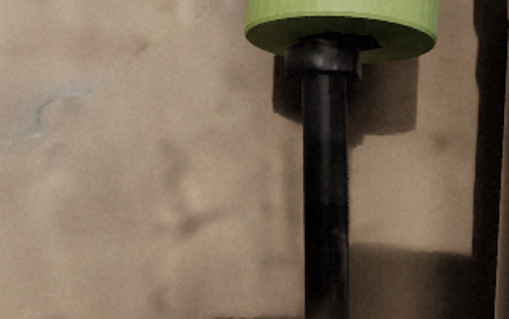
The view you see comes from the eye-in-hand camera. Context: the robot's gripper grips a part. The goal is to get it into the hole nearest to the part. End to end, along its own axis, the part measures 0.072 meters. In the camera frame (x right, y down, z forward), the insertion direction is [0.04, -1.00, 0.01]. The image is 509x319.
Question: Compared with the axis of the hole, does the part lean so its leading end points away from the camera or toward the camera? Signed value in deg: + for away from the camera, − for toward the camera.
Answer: 3.1
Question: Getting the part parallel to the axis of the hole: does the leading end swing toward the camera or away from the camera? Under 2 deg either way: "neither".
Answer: Toward
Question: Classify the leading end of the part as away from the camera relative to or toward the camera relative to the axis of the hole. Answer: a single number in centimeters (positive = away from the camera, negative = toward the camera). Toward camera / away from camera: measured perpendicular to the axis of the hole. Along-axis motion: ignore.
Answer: 0.0
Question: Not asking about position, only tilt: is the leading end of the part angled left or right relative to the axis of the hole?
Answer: Left
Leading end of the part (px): (323, 47)
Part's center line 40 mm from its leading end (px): (326, 288)
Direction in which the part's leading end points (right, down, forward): [-0.02, -1.00, 0.06]
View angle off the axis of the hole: 76.1 deg
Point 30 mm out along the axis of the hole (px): (332, 221)
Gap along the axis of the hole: 0.1 cm
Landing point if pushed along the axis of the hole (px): (323, 42)
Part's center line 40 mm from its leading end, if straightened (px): (313, 286)
